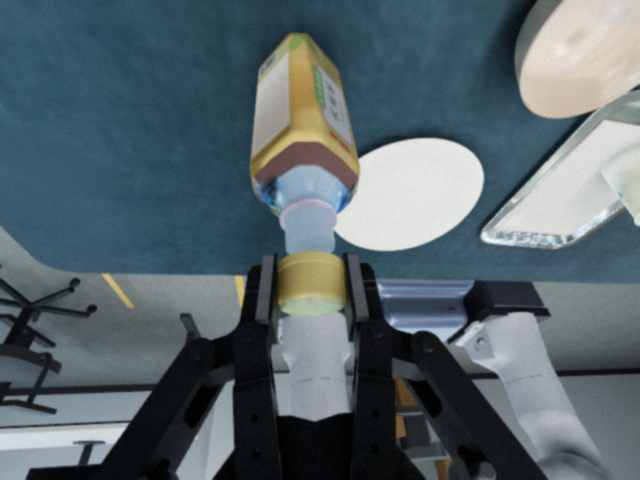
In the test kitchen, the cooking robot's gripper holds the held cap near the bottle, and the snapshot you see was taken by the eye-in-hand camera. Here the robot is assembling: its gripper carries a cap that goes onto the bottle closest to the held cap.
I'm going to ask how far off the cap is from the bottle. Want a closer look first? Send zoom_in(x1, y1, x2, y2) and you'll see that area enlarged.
zoom_in(220, 180, 400, 360)
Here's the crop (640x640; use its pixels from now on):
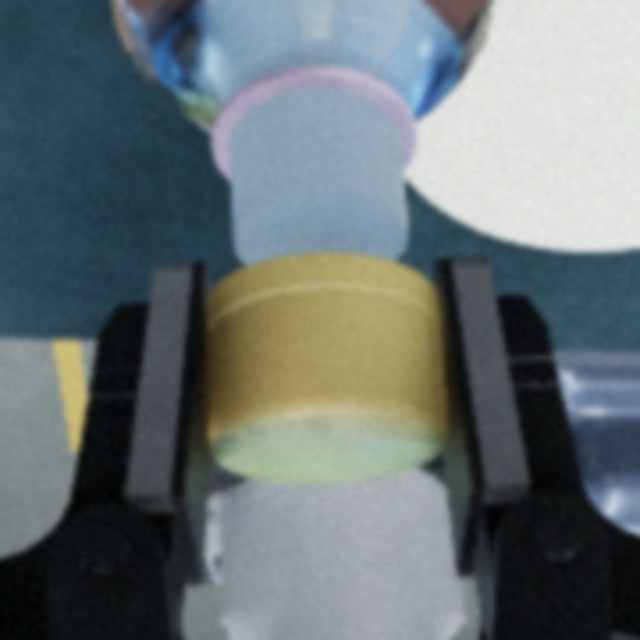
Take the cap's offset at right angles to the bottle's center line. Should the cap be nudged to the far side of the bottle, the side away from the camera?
Yes
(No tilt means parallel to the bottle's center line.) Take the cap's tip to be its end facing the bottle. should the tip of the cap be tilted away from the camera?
yes
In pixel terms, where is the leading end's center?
(322, 305)
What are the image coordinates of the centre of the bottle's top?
(321, 241)
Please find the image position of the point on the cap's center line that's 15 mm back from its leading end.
(325, 408)
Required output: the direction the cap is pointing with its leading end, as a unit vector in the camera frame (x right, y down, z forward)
[-0.05, -0.87, 0.50]
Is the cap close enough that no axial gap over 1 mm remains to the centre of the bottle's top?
no
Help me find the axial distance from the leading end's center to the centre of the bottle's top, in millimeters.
17.7
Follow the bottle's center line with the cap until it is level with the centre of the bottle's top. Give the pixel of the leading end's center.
(317, 204)
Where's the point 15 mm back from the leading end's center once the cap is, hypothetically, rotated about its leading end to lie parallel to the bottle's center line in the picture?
(327, 401)
